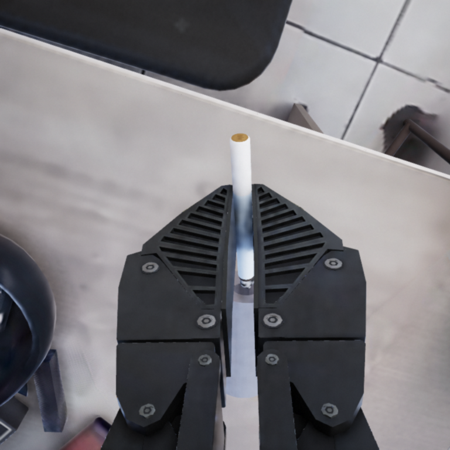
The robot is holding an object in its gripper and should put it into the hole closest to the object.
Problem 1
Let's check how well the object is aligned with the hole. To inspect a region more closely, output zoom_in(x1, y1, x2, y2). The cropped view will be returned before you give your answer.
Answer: zoom_in(200, 230, 300, 330)
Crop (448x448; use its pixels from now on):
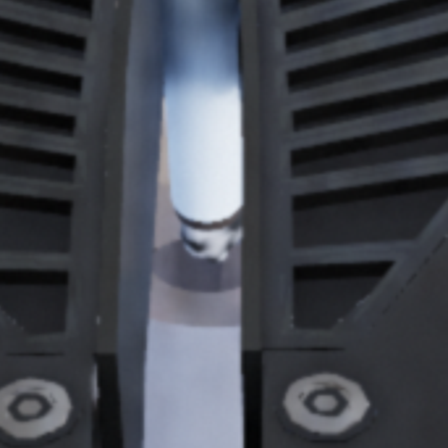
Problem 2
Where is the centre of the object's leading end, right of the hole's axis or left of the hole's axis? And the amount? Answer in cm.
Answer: Right, 0.04 cm
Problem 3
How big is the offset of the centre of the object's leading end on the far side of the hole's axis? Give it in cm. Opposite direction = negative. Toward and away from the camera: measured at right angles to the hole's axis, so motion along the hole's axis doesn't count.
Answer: -0.20
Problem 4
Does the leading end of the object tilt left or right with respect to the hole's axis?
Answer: Right
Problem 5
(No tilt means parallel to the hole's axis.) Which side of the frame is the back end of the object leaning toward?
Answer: Left
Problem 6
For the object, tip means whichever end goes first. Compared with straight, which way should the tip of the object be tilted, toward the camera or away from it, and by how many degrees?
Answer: Toward the camera, 18.3°
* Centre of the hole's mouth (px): [205, 262]
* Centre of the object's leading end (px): [210, 250]
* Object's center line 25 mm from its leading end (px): [200, 49]
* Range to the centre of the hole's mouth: 20.4 cm
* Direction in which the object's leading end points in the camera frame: [0.06, 0.77, 0.64]
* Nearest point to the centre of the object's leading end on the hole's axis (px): [206, 239]
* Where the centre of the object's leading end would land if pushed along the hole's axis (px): [209, 273]
